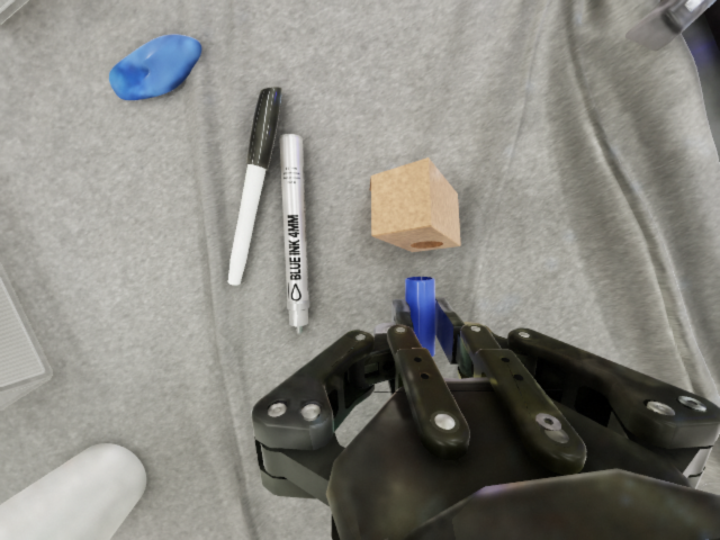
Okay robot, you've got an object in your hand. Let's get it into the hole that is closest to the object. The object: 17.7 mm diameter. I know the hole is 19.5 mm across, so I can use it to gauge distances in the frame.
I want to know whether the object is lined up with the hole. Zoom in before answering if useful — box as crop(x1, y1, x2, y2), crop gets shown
crop(320, 220, 500, 400)
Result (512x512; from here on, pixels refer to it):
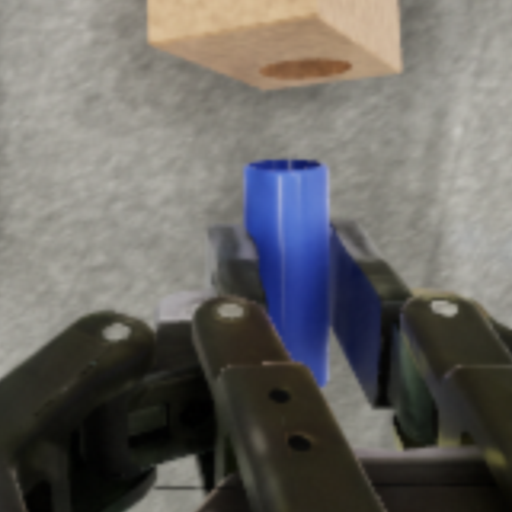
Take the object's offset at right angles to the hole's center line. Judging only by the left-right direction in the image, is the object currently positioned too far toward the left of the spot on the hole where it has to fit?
Yes
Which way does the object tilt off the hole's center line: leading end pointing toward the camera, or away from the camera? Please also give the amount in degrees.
Toward, 14°
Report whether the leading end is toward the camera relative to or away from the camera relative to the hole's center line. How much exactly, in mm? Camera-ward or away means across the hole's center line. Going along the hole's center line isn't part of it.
Unclear from this view: somewhere between 13.0 mm toward and 1.0 mm away. A closer look or another angle would help.
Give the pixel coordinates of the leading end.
[285, 164]
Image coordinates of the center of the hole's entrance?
[304, 69]
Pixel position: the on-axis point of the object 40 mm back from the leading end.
[288, 350]
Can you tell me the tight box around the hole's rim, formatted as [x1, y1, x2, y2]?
[258, 58, 352, 79]
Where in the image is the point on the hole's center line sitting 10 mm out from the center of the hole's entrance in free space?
[306, 115]
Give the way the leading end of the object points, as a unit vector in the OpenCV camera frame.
[-0.04, -0.99, -0.11]
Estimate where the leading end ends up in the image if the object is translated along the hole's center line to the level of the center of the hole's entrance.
[281, 68]
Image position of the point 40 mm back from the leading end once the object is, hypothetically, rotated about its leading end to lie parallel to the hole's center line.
[292, 362]
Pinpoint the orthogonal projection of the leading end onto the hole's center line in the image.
[308, 165]
